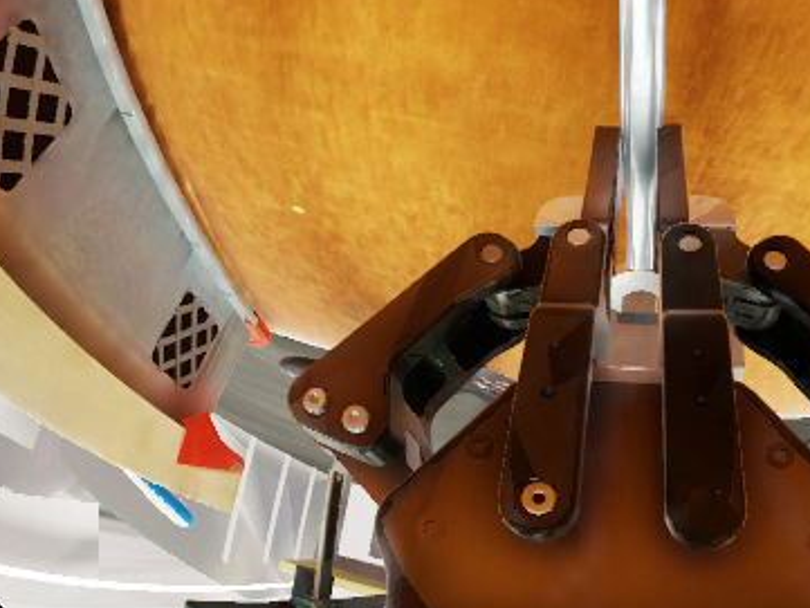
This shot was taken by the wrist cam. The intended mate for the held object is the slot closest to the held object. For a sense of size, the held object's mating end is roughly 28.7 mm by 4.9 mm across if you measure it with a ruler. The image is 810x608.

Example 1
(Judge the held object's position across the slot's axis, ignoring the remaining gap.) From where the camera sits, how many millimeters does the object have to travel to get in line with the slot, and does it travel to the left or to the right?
3.8 mm, to the right
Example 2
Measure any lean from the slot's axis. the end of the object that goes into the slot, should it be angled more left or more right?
right
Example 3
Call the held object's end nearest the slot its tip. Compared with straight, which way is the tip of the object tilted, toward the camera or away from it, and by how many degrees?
Toward the camera, 8.9°
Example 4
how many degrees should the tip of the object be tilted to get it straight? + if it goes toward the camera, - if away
-8.9°
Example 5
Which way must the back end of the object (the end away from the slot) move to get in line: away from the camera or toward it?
Toward it
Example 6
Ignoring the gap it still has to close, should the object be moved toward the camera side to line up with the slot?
No
